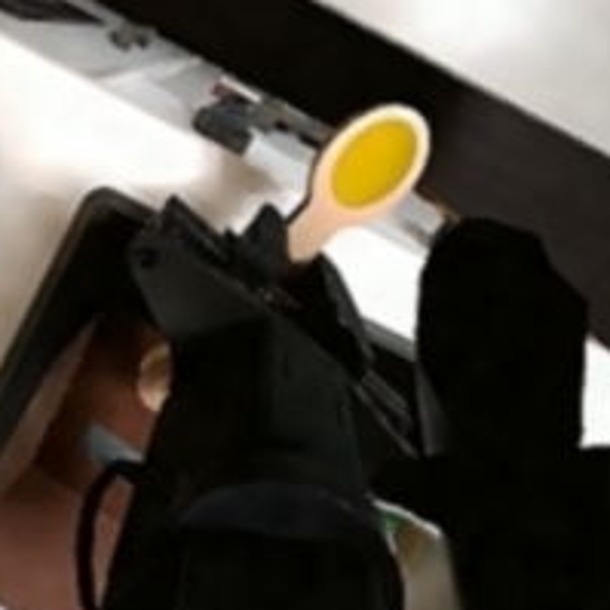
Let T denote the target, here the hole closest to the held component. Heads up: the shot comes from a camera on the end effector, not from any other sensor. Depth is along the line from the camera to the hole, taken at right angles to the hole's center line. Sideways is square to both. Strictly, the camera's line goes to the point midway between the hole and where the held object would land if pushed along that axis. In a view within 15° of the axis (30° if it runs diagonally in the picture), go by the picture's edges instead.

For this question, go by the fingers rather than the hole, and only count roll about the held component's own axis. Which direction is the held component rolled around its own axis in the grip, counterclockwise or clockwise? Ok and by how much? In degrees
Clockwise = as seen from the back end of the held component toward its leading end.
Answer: Counterclockwise, 5°

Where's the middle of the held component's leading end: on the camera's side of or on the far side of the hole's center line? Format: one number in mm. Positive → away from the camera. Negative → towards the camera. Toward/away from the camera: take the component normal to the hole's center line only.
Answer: 9

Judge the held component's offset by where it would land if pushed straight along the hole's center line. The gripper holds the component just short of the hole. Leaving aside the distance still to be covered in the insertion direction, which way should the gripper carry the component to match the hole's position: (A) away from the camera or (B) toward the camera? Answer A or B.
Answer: B

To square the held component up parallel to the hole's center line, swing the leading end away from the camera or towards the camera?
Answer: Away

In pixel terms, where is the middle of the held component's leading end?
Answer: [148, 399]

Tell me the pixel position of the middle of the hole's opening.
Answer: [117, 457]

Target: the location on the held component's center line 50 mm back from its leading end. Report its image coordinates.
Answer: [235, 305]

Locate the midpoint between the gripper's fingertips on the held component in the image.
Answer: [282, 250]

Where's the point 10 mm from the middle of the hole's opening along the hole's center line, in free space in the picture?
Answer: [134, 439]

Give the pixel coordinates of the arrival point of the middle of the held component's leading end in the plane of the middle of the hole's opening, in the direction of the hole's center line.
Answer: [120, 429]

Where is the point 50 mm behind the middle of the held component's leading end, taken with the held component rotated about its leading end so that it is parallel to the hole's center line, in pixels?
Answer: [232, 308]

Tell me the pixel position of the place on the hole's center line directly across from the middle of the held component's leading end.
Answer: [147, 425]
